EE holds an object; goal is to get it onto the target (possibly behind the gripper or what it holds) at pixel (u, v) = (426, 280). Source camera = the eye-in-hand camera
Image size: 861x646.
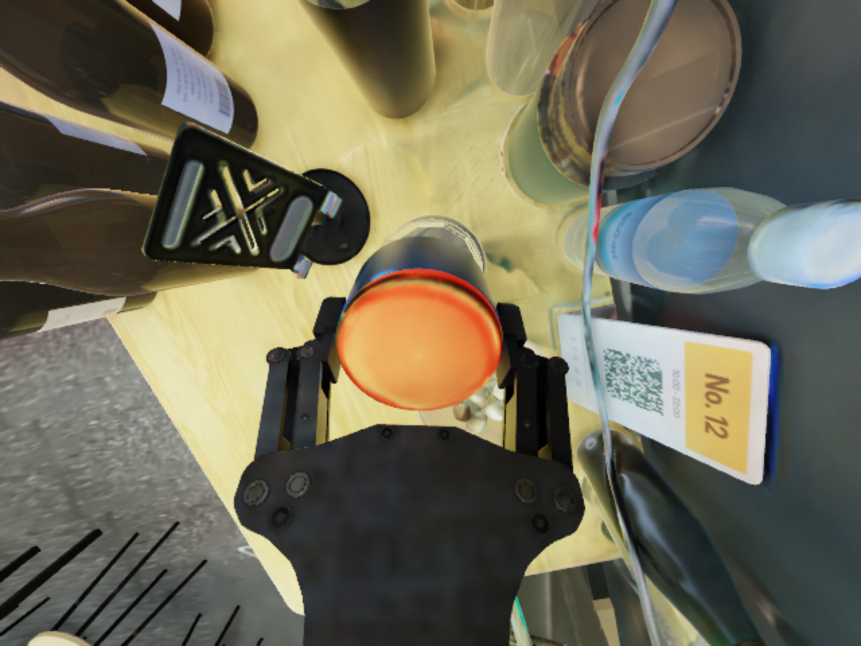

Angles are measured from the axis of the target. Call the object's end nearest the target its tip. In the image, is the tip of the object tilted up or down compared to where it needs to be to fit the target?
up
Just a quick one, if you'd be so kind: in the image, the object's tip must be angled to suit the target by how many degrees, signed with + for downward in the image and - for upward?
+15°
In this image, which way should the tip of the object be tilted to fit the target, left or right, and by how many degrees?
Right, 5 degrees
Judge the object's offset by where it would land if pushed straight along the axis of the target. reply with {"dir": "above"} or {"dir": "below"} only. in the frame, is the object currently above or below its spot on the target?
{"dir": "below"}
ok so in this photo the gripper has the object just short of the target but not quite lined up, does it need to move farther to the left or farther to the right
farther to the right
